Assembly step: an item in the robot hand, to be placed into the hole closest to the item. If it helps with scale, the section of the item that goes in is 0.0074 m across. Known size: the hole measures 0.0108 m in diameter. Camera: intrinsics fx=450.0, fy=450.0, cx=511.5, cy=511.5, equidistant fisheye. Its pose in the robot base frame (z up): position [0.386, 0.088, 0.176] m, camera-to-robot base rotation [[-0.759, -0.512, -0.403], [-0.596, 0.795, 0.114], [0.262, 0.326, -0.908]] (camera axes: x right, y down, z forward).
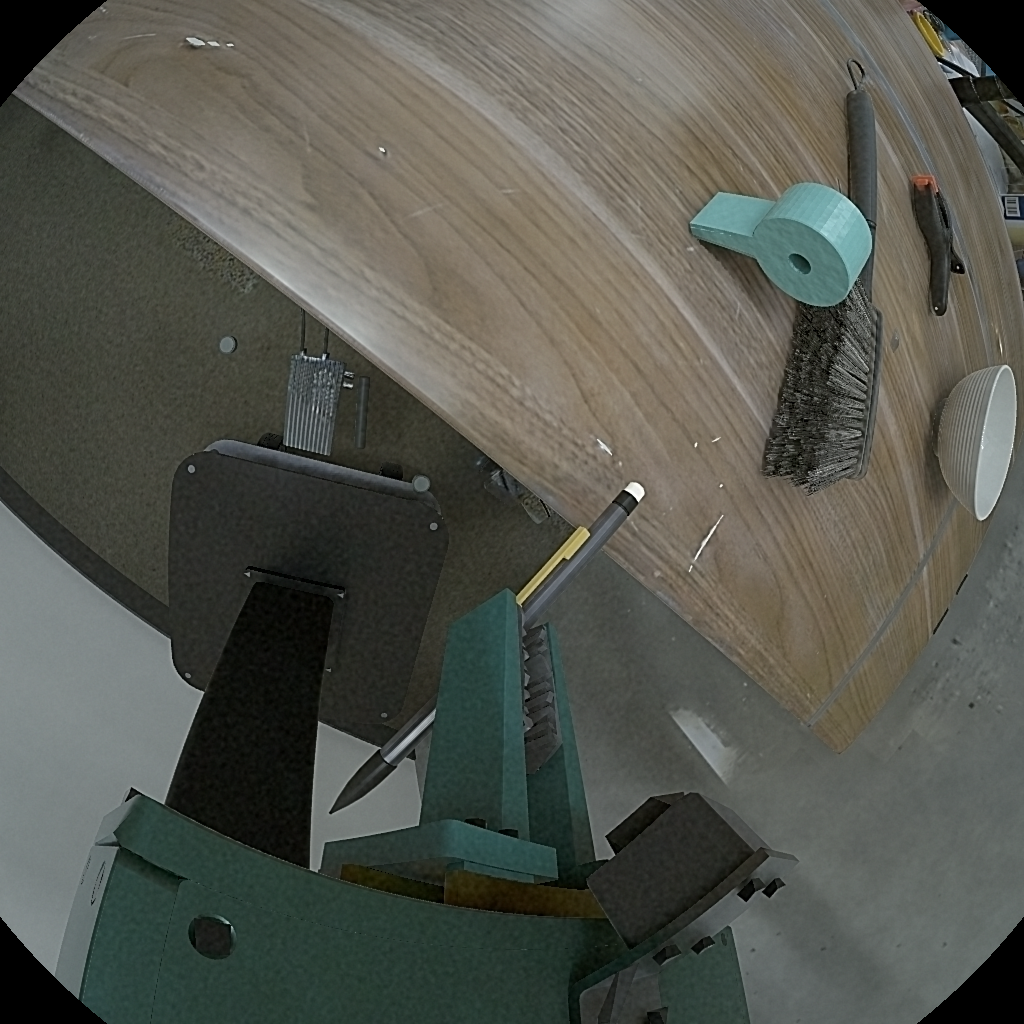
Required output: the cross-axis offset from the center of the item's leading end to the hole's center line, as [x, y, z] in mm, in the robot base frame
[2.9, -0.2, 0.2]

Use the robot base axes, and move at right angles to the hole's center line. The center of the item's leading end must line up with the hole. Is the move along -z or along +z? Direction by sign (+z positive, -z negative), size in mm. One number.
0.2

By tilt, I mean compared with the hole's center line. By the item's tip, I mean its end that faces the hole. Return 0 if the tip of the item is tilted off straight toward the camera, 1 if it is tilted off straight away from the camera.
1

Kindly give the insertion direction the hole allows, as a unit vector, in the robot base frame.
[-0.06, -1.00, 0.00]

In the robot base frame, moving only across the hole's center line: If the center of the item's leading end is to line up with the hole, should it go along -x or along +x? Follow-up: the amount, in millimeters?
+x, 2.9 mm

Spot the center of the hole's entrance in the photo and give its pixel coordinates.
(799, 264)

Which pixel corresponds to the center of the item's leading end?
(638, 487)

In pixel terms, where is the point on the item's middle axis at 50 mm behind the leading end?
(540, 600)

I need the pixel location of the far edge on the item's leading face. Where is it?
(636, 490)

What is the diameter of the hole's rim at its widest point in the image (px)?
27 px

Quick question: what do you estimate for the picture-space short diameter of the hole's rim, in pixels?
16 px

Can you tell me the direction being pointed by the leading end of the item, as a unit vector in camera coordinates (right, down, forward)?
[0.68, -0.71, 0.19]

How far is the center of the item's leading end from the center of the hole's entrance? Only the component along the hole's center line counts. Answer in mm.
116.9 mm

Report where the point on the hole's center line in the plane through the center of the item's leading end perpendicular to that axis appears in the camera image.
(633, 482)

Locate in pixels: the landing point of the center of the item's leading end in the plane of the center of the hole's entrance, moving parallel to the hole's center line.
(802, 269)
